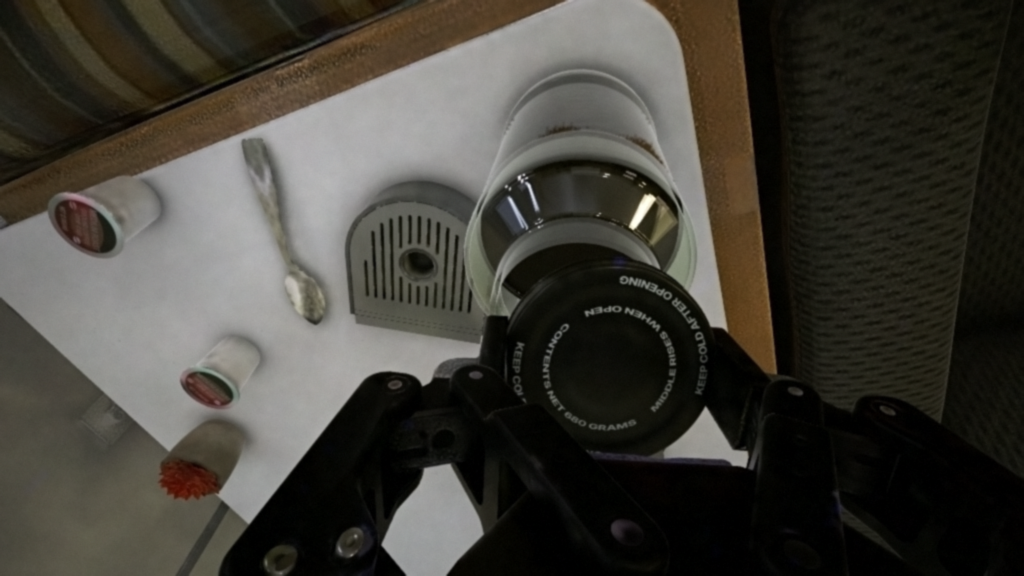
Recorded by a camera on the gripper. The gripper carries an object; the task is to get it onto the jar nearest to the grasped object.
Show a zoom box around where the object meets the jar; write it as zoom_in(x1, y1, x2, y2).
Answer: zoom_in(430, 120, 810, 500)
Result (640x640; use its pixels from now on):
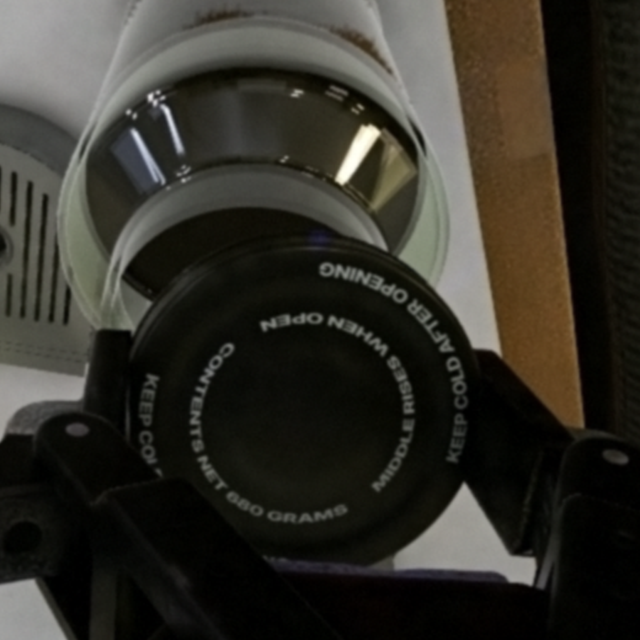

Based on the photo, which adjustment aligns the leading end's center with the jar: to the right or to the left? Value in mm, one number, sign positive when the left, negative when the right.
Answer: 8.3

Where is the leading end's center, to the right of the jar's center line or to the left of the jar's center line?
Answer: Right

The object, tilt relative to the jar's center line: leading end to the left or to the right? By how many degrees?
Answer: Left, 8°

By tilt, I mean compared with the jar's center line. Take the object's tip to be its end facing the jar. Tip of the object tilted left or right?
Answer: Left

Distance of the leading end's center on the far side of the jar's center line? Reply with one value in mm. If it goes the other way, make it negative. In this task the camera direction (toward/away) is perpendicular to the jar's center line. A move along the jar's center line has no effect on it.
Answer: 7.7

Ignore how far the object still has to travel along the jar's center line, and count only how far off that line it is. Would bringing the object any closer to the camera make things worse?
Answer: No

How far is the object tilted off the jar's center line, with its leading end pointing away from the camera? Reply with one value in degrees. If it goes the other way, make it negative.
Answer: 21

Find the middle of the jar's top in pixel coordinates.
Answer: (247, 328)

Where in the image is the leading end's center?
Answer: (292, 402)

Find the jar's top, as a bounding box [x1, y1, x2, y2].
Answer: [101, 198, 400, 435]

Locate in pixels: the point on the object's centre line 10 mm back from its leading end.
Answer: (302, 422)

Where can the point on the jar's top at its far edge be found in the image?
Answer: (253, 436)

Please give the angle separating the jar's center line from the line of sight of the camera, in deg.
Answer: 37°

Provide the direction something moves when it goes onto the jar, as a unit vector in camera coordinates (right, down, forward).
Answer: [0.11, -0.56, 0.82]

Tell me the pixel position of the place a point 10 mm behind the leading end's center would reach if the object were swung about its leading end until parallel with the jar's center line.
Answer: (295, 439)

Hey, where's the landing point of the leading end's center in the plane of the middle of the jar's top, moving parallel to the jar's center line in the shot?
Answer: (289, 356)
